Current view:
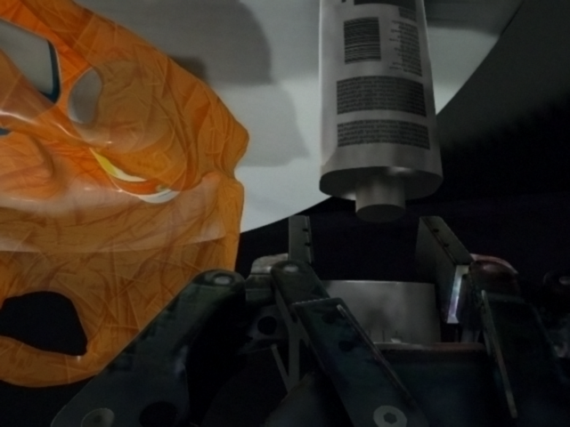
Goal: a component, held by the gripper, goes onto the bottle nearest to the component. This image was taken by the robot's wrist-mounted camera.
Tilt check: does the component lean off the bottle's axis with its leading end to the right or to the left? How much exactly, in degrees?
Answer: 1 degree right
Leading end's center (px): [367, 285]
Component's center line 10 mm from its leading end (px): [368, 314]
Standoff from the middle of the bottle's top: 26.9 mm
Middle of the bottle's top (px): [380, 213]
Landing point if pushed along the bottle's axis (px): [364, 214]
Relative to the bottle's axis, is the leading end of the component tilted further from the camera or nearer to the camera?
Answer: Nearer
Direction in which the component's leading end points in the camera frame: [0.02, -0.96, 0.26]
